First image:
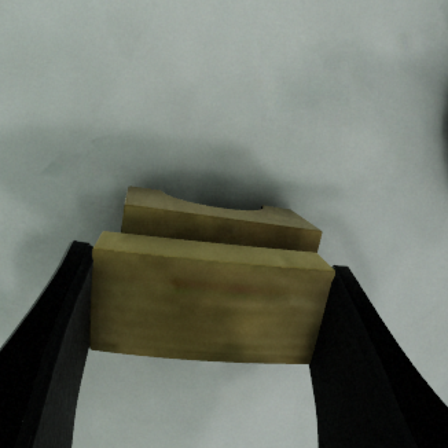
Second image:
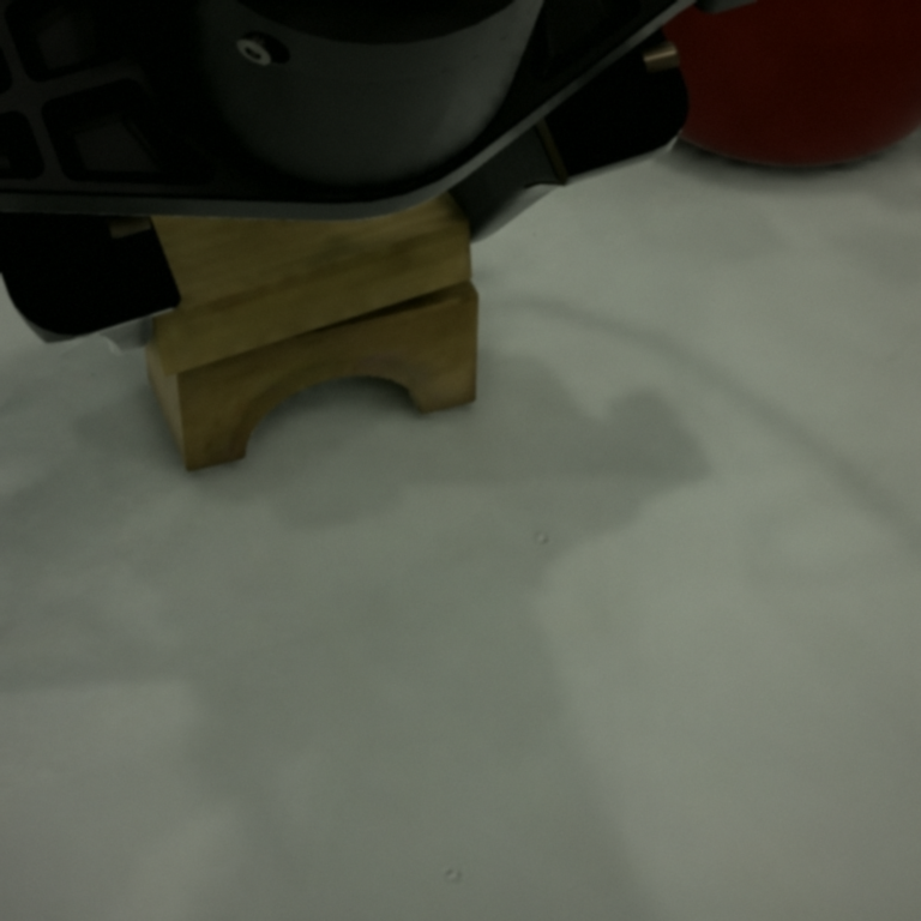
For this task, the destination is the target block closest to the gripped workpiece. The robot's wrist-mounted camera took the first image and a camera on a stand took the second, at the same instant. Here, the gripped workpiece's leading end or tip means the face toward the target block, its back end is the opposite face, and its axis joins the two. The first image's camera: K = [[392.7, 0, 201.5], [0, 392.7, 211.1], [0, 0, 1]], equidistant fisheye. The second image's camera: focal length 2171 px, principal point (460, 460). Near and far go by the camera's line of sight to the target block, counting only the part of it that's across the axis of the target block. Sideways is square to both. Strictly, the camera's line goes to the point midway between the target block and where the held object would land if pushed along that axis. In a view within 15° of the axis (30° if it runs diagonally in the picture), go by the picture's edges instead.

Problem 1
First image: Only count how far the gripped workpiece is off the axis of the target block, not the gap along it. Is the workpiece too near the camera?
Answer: No
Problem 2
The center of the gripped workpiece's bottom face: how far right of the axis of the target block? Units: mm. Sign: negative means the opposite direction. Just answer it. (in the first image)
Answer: -6.4
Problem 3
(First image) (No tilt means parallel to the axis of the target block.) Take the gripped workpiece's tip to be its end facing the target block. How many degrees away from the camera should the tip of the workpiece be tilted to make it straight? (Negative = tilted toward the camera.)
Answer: -2°
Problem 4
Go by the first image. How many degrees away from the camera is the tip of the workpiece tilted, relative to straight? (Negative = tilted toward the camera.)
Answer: 2°
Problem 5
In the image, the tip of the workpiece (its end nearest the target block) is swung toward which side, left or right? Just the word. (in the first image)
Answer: right
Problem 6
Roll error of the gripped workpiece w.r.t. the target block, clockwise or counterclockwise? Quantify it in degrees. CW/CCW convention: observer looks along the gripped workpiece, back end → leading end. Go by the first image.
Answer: Counterclockwise, 3 degrees
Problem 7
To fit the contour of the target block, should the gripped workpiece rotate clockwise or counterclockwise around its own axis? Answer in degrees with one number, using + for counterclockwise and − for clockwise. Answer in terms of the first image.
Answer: -3
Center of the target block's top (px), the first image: (220, 266)
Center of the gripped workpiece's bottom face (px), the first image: (206, 290)
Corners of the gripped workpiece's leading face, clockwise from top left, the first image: (102, 230), (317, 252), (296, 338), (98, 323)
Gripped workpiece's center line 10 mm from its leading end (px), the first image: (210, 306)
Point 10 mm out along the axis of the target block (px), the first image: (227, 280)
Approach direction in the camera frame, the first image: [-0.14, -0.25, 0.96]
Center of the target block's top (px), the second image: (306, 281)
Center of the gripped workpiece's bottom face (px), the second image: (294, 282)
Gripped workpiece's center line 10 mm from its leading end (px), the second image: (288, 240)
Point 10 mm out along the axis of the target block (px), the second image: (304, 239)
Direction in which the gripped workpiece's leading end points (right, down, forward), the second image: [0.05, 0.70, 0.71]
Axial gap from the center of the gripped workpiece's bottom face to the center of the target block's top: 5.3 mm
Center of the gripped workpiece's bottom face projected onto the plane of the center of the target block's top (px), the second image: (295, 304)
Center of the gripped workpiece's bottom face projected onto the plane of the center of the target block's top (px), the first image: (203, 282)
